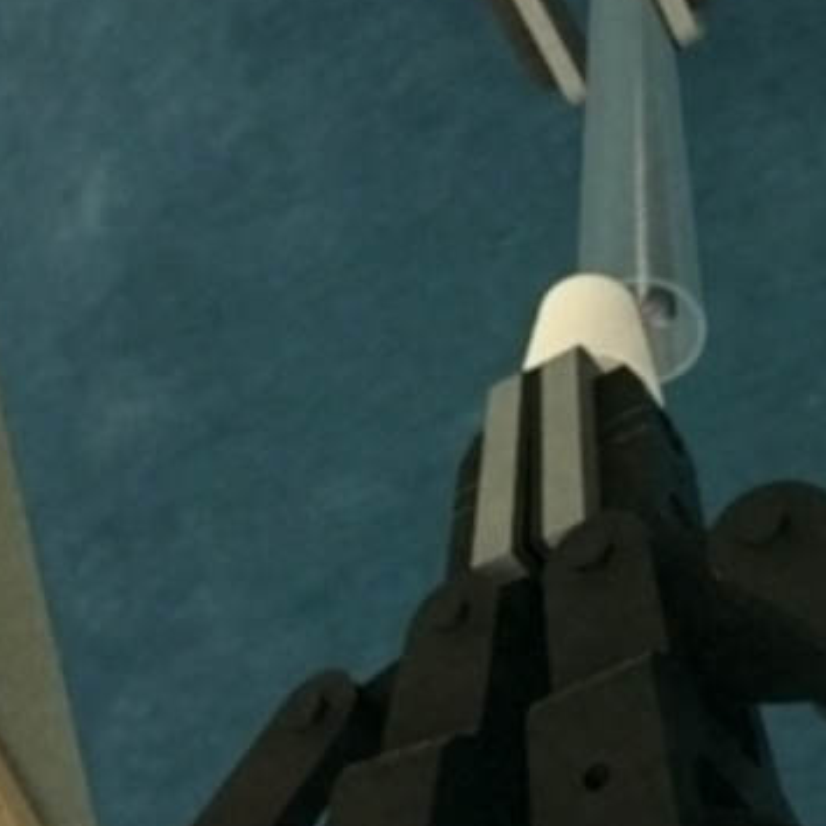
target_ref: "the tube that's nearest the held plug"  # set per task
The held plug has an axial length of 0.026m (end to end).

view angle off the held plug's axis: 32 deg
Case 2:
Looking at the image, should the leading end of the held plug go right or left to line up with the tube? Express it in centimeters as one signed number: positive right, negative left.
+0.82
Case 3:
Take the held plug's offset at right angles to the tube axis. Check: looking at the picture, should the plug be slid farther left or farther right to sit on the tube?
Farther right
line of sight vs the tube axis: 33 deg
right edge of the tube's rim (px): (699, 334)
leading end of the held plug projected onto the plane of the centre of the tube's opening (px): (589, 309)
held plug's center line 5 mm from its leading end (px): (588, 332)
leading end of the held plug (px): (588, 314)
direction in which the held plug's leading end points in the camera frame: [0.04, -0.64, 0.76]
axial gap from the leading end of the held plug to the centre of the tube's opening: 0.17 cm
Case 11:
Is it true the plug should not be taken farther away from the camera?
No
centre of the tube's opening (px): (640, 335)
